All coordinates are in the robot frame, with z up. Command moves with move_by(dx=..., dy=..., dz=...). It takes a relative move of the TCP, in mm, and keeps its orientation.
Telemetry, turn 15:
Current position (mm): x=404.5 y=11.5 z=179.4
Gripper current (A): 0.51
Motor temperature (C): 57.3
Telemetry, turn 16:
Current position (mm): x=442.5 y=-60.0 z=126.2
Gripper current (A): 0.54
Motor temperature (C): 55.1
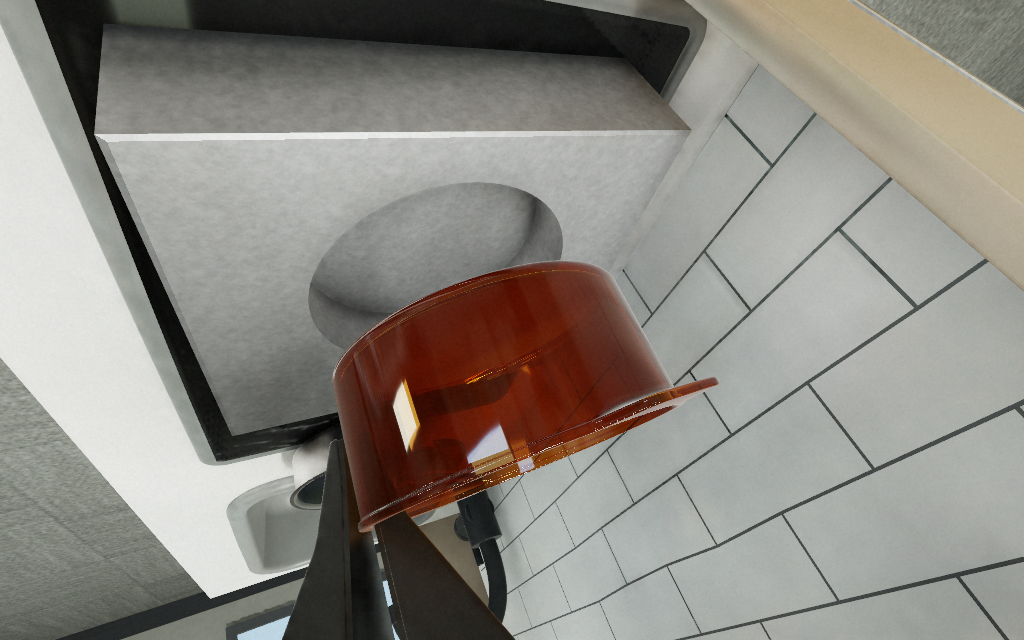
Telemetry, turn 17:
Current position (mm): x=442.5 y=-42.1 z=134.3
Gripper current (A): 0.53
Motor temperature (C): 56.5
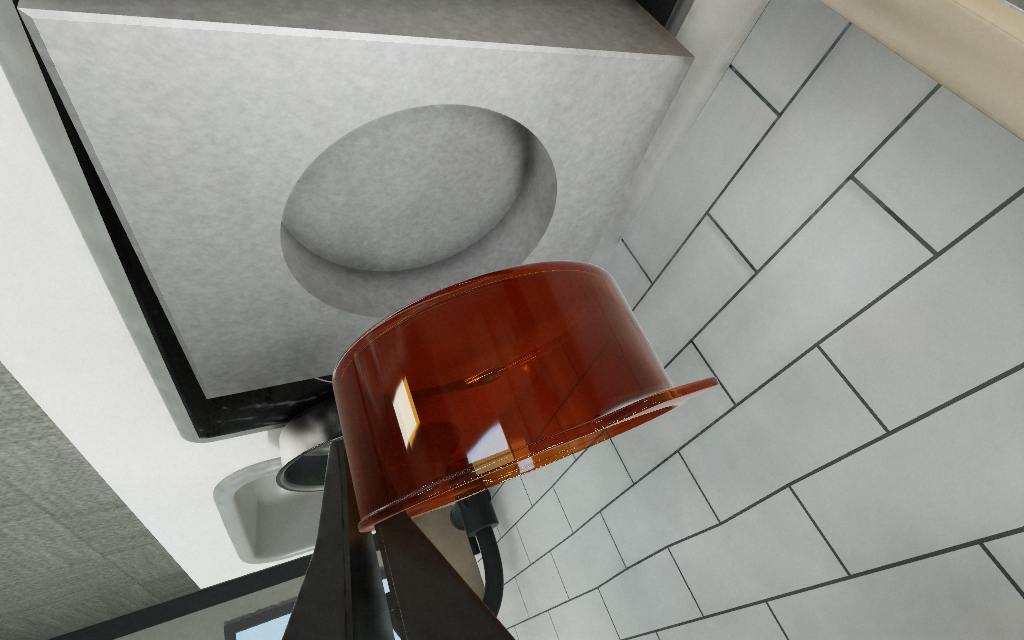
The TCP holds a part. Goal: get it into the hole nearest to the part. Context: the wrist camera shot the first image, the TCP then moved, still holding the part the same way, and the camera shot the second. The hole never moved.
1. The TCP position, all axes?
x=442.5 y=-42.1 z=134.3
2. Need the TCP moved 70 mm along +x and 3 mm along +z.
move_by(dx=70.0, dy=0.0, dz=3.0)
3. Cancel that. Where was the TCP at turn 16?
x=442.5 y=-60.0 z=126.2
